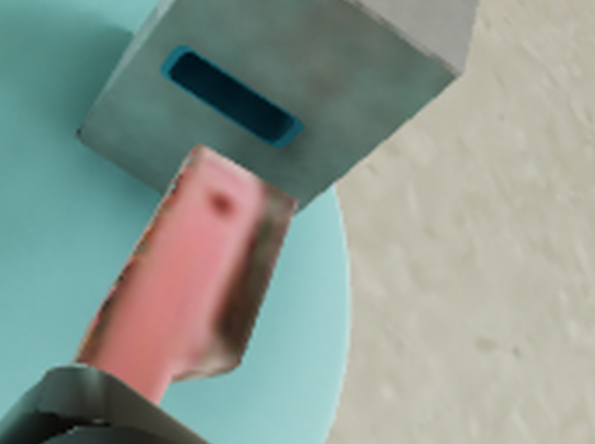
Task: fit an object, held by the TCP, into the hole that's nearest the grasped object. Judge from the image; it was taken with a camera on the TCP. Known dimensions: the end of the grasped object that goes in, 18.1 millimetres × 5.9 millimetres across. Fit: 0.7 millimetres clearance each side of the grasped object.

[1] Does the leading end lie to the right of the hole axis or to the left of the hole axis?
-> right

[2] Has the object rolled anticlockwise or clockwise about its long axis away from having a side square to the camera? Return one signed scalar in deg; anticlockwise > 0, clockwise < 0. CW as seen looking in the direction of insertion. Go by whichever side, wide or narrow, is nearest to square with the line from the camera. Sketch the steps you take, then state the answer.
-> Across its leading end, its midline runs from (194, 144) to (292, 207)
Square to the camera, that would run from (189, 153) to (298, 198)
So it's rolled about 15° clockwise
Answer: -15

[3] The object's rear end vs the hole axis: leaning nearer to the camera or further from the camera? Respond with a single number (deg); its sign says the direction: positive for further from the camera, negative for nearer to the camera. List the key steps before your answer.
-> If it were straight, the object would be seen about 52° from end-on
It's seen about 46° from end-on
Its rear end leans 52 - 46 = 6° nearer to the camera, so its leading end points further from the camera
Answer: -6

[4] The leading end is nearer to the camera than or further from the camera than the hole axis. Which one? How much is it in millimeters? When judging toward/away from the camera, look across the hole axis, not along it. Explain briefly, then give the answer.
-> Leading end at (244, 176), hole at (231, 98)
Gap along the axis ≈ 6.8 mm
Pushed straight in, it lands at (257, 144)
Its miss has a component of 31.0 px further from the camera
Scale that way ≈ 4.42 px/mm
Offset = 31.0 / 4.42 = 7.0 mm
Answer: further, 7.0 mm

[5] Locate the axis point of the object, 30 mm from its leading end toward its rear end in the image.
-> (177, 332)

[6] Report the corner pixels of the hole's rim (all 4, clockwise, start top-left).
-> (186, 48), (298, 121), (273, 145), (165, 75)

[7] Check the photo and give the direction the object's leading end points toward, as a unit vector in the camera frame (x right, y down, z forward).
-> [0.36, -0.59, 0.72]

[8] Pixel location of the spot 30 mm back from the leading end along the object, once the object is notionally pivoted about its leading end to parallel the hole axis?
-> (171, 342)
